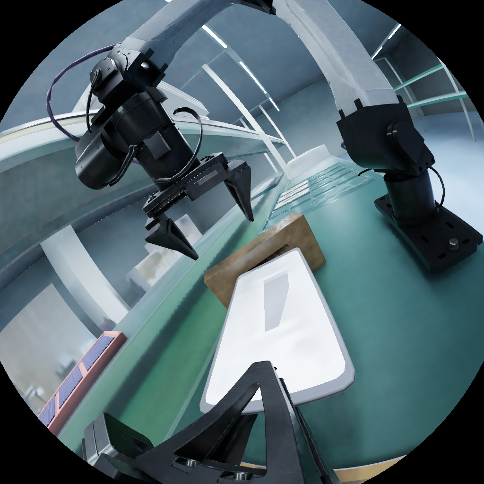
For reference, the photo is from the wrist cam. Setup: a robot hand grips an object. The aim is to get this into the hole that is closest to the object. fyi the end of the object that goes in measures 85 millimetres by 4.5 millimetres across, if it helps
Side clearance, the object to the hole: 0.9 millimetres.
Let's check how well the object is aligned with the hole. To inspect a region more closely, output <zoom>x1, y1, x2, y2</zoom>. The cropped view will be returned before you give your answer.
<zoom>200, 170, 430, 400</zoom>
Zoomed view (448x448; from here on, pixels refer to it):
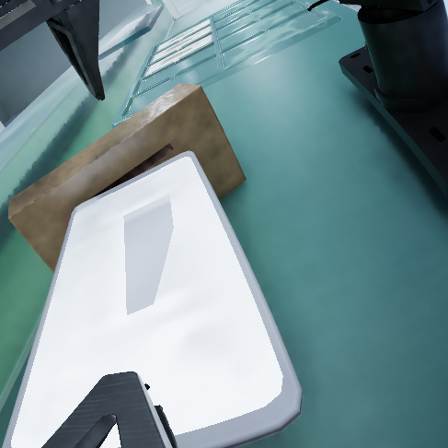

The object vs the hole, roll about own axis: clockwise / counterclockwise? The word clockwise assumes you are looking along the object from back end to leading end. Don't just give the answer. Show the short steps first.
Across its leading end, its midline runs from (80,206) to (186,153)
Matched to the hole, that would run from (81,208) to (186,152)
So it's rolled about 2° clockwise
So: Clockwise

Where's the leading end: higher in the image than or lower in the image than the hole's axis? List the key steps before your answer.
Leading end at (132,181), hole at (122,181)
Gap along the axis ≈ 26.8 mm
Pushed straight in, it lands at (121,169)
Its miss has a component of 11.3 px up in the image
Scale that way ≈ 1.37 px/mm
Offset = 11.3 / 1.37 = 8.2 mm
So: Higher

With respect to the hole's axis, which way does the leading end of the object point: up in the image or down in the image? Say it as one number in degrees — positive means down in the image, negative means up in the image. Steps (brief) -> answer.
Leading end at (132,181)
50 mm back along its center line: (133,221)
If it were straight, that would be at (161,211)
The difference has a component of 9.4 px down in the image
At about 1.83 px/mm, that's 9.4 / 1.83 = 5.1 mm
Its back end leans asin(5.1 / 50) = 6° that way, so its leading end points up in the image
So: -6

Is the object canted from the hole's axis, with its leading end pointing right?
Yes

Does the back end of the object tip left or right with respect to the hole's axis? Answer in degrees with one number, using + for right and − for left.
-16

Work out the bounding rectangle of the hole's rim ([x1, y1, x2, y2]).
[68, 142, 173, 219]

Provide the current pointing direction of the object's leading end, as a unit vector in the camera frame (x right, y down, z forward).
[0.11, -0.30, 0.95]

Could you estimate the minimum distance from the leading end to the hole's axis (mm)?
8.4
